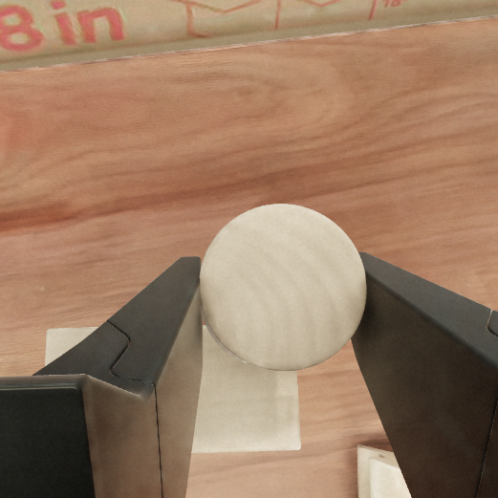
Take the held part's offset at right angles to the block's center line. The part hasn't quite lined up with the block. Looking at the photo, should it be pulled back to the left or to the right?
It should be pulled back to the left.

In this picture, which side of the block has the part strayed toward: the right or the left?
It has strayed toward the right.

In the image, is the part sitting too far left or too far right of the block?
Right

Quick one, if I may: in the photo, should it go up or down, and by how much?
Down, 20 mm

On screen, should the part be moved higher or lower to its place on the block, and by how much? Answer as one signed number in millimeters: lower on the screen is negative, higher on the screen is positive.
-20 mm

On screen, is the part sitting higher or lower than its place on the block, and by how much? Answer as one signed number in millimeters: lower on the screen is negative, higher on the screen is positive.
+20 mm
